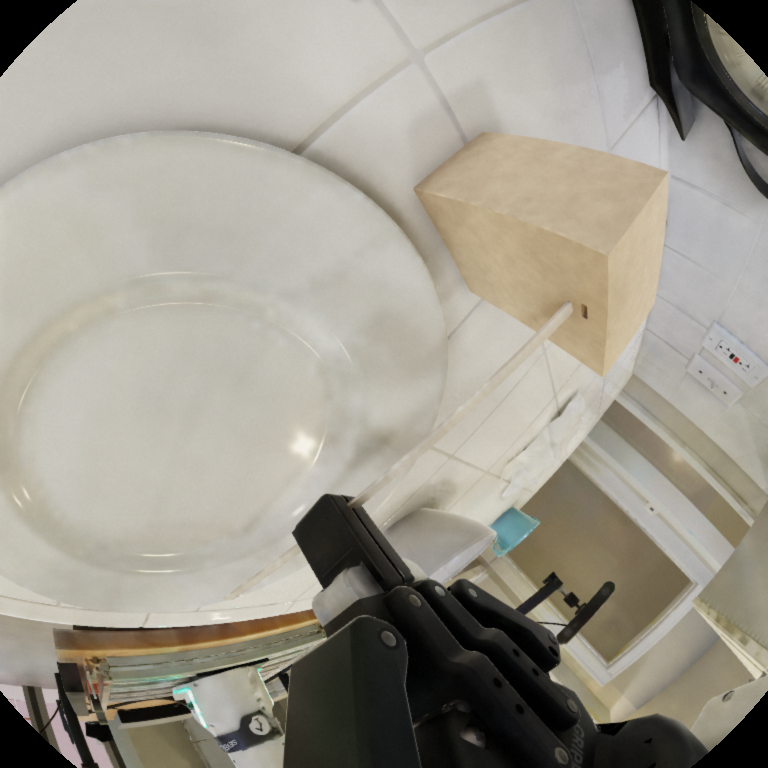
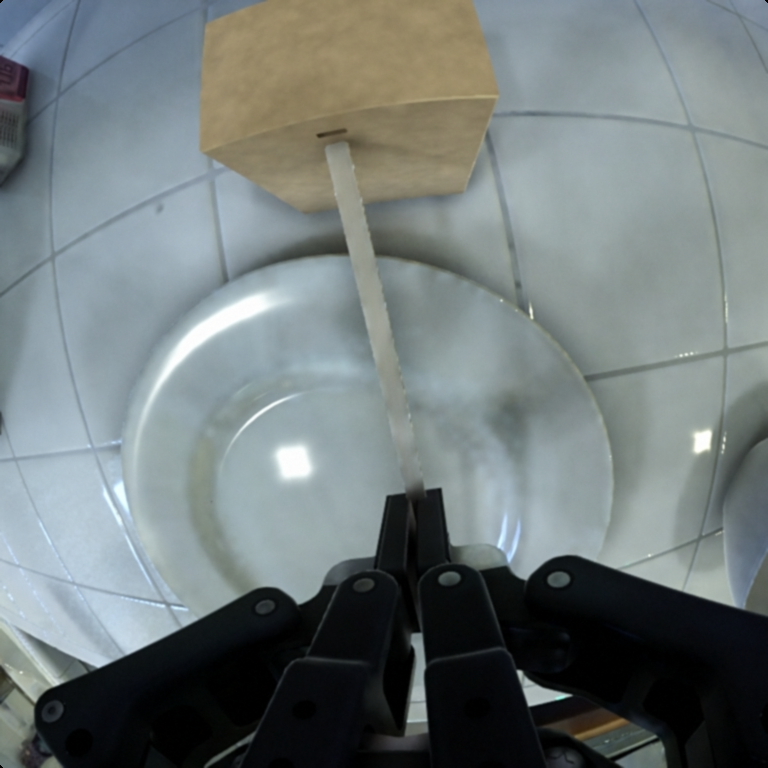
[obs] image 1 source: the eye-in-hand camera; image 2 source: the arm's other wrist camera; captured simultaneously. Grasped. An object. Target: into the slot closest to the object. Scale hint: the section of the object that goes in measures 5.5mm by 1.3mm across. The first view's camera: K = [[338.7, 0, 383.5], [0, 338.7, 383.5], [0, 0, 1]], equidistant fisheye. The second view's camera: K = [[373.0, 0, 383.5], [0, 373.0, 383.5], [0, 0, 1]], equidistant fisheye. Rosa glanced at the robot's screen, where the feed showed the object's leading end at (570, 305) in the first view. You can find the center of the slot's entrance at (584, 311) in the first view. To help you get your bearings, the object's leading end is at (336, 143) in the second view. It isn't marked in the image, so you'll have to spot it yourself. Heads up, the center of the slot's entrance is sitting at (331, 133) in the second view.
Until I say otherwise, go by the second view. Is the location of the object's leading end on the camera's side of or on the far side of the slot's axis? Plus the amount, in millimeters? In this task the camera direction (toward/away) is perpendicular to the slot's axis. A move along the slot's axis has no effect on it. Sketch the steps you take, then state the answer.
The second view: leading end at (336, 143), slot at (331, 133)
The first view: leading end at (570, 305), slot at (584, 311)
Let g be the gap along the axis, d the offset away from the second view's camera, and s the offset to the right in the second view
s ≈ 0.6 mm
In the second view it looks 2.6 mm out along the axis: 0.89 g + 0.45 d = 2.6
In the first view it looks -4.1 mm across the axis (down is positive): -0.98 d + 0.21 s = -4.1
Solving: g = 0.7 mm, d = 4.3 mm
Answer: Far side, 4.3 mm

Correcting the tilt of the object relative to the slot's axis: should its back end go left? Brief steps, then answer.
Leading end at (336, 143)
50 mm back along its center line: (384, 356)
If it were straight, that would be at (361, 365)
The difference has a component of 24.2 px right
At about 4.49 px/mm, that's 24.2 / 4.49 = 5.4 mm
Its back end leans asin(5.4 / 50) = 6° that way, so its leading end points left
Answer: Yes

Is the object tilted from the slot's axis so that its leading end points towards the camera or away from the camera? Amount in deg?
Towards, 6 degrees

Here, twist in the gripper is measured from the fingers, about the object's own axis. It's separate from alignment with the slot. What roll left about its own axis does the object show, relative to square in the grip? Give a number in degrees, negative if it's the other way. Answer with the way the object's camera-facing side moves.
3
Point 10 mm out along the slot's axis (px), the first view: (564, 335)
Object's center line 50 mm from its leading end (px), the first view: (447, 424)
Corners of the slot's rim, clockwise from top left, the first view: (580, 302), (587, 306), (587, 319), (581, 316)
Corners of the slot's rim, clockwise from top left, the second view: (315, 134), (346, 128), (348, 132), (318, 138)
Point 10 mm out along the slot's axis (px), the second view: (336, 174)
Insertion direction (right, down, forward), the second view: [-0.11, -0.97, -0.22]
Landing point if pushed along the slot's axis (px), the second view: (335, 141)
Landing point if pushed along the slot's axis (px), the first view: (572, 304)
